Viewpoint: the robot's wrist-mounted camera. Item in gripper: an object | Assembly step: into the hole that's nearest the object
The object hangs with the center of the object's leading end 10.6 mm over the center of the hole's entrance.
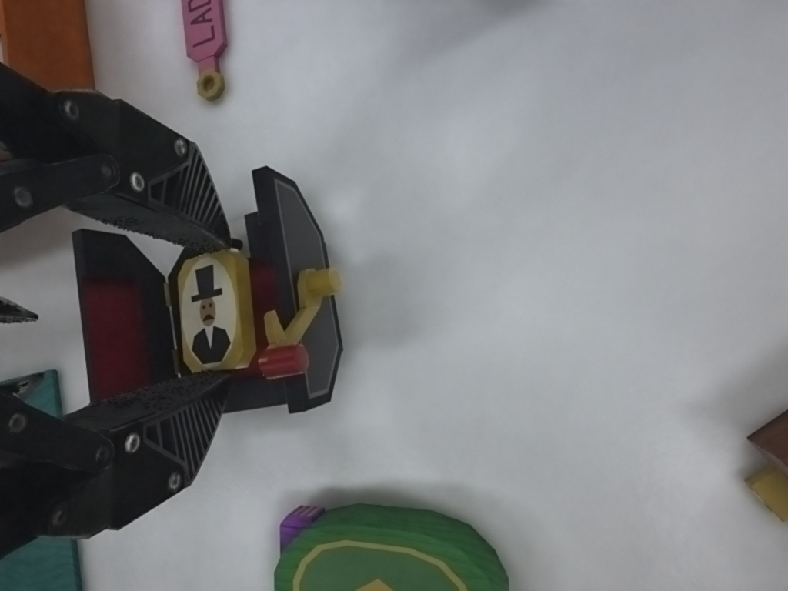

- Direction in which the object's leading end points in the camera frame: [0.54, 0.03, 0.84]
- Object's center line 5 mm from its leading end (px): (212, 312)

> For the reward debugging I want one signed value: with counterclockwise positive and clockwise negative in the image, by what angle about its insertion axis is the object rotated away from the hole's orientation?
-2°

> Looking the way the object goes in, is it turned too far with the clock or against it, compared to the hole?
With it

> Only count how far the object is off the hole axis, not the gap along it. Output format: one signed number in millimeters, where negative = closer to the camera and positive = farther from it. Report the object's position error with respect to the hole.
3
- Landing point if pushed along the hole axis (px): (238, 312)
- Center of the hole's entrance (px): (243, 321)

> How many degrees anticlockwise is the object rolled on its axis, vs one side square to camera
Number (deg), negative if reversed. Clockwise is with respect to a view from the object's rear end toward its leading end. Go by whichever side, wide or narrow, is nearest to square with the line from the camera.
9

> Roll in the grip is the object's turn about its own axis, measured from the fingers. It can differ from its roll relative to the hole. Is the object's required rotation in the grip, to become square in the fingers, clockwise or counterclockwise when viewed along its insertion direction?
Clockwise

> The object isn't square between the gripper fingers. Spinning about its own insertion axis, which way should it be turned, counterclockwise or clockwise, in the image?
clockwise
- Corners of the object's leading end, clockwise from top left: (190, 265), (247, 245), (258, 365), (198, 374)
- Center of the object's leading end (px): (222, 312)
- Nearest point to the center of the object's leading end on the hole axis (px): (227, 321)

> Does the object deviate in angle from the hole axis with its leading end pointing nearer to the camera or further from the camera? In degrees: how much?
Nearer, 14°

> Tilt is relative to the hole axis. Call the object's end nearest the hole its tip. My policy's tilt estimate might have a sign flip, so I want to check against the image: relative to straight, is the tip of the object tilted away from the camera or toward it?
The tip is tilted toward the camera.
